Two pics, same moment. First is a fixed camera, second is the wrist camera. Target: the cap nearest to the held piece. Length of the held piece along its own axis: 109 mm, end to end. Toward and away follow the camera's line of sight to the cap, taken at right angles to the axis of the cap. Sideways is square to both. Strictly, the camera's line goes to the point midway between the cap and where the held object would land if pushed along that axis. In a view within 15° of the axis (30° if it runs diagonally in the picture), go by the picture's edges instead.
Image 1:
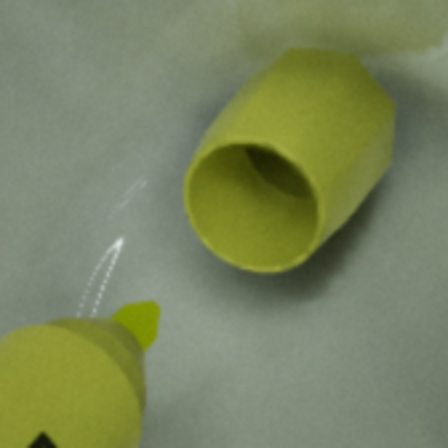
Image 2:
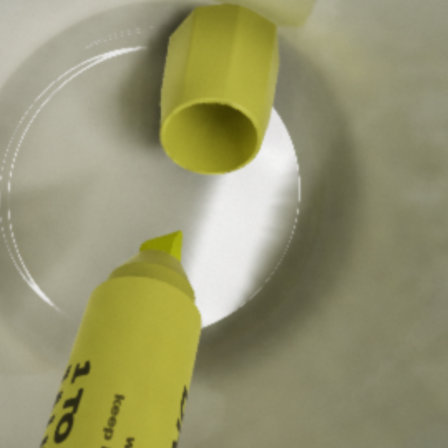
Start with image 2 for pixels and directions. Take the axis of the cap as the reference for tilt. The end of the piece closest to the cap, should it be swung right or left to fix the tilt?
It should be swung left.
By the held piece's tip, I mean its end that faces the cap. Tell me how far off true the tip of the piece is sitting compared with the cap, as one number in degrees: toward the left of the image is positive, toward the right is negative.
-3°
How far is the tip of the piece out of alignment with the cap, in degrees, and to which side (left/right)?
3 degrees, right
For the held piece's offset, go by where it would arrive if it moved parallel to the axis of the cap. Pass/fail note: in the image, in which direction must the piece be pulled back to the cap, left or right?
Right
